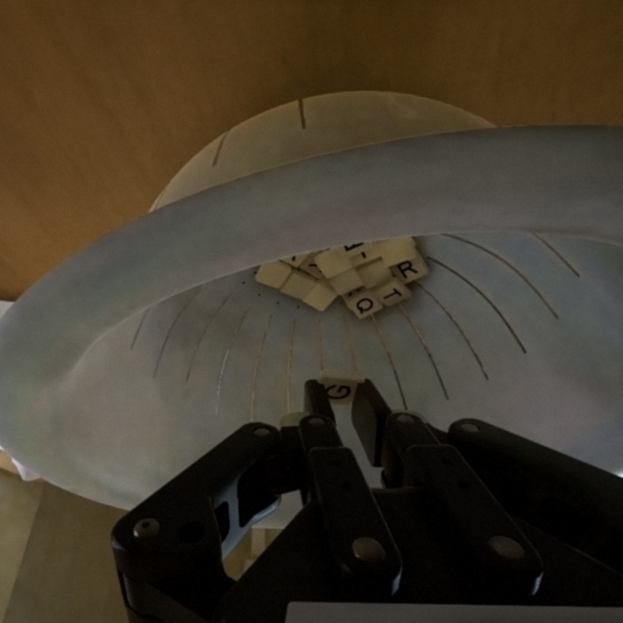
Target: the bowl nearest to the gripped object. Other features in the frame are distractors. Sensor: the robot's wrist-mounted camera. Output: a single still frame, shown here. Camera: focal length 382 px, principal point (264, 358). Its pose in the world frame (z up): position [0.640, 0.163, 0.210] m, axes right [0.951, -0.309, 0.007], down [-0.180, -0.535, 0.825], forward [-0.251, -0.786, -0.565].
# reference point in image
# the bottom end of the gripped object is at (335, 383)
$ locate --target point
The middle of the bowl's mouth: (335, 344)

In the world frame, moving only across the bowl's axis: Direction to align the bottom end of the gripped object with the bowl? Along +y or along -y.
-y

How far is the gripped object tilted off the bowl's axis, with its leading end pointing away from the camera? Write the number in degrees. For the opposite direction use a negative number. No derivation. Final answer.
6.1

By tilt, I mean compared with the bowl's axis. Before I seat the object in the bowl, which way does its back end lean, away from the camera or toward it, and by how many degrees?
Toward the camera, by 6.1 degrees.

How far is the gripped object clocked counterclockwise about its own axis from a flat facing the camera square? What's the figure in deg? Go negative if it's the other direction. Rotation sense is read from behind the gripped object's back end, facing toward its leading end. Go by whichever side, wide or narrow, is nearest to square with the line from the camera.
-24.9

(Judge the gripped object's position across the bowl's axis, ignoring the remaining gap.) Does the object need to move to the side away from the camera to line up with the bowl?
Yes

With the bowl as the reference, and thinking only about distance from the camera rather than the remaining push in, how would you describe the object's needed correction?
Further from the camera

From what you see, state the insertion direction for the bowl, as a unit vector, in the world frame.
[0.00, 0.00, -1.00]

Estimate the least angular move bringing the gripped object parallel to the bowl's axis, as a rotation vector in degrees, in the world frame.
[6, -2, 0]

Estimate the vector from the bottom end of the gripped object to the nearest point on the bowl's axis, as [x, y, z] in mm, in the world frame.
[1.2, -11.7, 0.0]

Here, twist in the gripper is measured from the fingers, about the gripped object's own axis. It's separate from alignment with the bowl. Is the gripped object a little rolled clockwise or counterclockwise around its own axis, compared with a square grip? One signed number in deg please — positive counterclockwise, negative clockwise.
-12.2
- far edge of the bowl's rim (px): (345, 428)
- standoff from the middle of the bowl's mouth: 0.030 m
